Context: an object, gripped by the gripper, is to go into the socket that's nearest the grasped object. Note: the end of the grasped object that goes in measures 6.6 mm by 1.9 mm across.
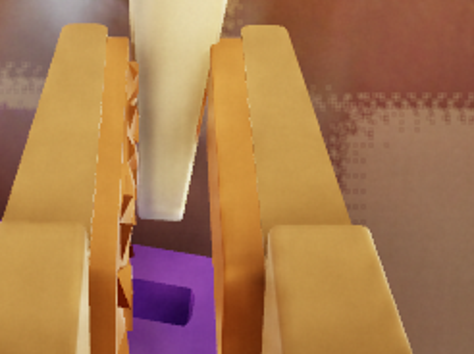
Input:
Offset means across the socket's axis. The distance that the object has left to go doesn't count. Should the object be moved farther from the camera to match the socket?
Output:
No
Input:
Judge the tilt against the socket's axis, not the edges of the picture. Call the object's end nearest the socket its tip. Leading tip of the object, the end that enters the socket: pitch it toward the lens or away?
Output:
Away
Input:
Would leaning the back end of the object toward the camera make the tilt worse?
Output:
No
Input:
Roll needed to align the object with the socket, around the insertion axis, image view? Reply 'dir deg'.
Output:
cw 9.1
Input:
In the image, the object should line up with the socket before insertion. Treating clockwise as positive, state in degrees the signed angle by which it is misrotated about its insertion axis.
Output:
-9.1°
